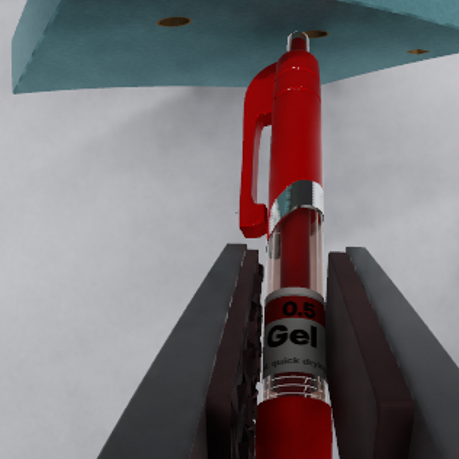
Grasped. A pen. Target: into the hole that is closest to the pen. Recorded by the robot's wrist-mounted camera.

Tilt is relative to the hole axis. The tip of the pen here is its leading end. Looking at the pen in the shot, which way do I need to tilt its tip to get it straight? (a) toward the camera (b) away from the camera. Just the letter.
a
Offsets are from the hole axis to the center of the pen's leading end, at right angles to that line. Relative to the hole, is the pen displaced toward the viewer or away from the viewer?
Toward the viewer
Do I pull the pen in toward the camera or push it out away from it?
Push it out away from the camera, 3.7 mm.
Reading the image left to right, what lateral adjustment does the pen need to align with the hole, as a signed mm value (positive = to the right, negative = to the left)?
+4.0 mm
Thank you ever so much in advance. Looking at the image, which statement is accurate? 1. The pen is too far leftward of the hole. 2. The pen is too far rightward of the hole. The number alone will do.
1
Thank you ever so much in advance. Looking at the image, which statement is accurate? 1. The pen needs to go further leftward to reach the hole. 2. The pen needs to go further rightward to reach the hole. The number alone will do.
2
